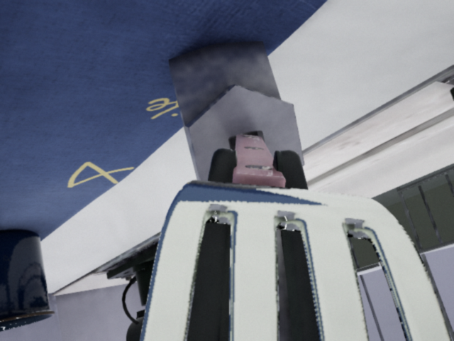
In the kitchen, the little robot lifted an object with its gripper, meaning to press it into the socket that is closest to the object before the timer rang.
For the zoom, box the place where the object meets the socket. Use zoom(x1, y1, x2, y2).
zoom(200, 90, 300, 190)
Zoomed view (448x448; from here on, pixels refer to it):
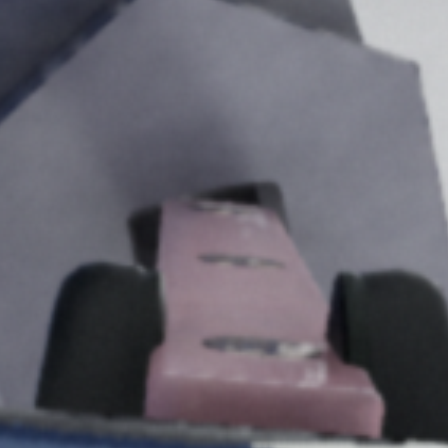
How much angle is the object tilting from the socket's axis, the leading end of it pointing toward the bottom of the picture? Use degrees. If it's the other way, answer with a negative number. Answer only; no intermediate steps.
-1.4
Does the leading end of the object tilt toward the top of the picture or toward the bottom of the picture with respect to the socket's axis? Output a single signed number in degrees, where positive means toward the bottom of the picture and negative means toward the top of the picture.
-1.4
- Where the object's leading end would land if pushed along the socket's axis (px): (215, 237)
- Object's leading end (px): (216, 238)
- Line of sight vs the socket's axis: 11.6°
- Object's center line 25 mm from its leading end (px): (221, 263)
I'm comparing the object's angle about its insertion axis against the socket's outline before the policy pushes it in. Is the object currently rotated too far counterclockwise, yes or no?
No.
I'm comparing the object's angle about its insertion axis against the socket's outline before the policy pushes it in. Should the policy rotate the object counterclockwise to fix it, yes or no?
Yes.
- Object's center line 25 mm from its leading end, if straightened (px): (268, 256)
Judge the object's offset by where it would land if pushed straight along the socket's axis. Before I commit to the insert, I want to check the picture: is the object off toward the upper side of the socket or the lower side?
It's off toward the upper side in the picture.
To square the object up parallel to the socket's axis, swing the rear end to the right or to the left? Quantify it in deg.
9.9° right
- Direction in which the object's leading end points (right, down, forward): [0.02, -0.14, 0.99]
